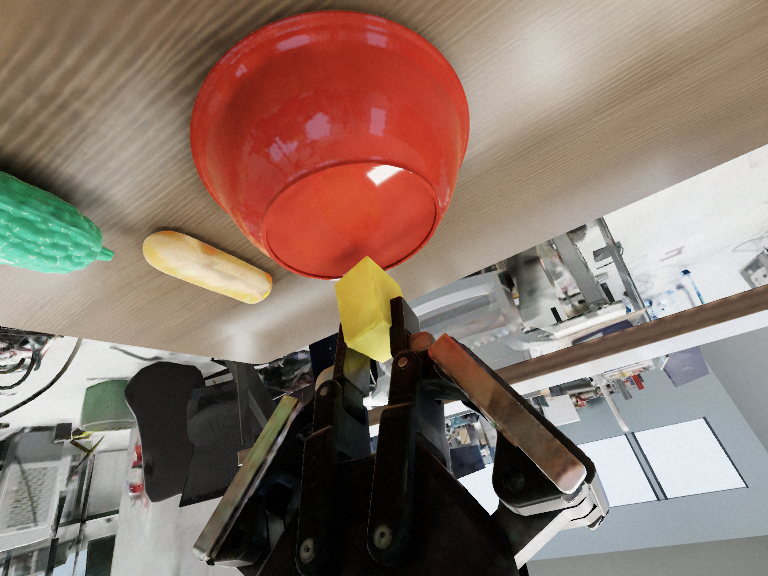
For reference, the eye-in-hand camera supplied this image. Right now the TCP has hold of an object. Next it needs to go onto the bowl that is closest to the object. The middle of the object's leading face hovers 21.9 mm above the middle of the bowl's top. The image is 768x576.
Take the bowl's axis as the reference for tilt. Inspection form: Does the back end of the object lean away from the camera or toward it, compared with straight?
The back end leans 4° toward the camera.

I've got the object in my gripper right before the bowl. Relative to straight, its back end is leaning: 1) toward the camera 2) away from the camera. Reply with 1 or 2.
1

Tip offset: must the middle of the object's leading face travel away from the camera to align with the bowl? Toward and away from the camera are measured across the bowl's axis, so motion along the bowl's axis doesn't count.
No

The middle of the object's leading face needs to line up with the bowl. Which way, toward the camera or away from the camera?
Toward
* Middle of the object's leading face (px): (368, 284)
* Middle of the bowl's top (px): (354, 232)
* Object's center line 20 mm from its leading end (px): (375, 315)
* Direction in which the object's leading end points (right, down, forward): [-0.22, -0.83, 0.51]
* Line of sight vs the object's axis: 58 degrees
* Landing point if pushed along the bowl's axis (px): (361, 253)
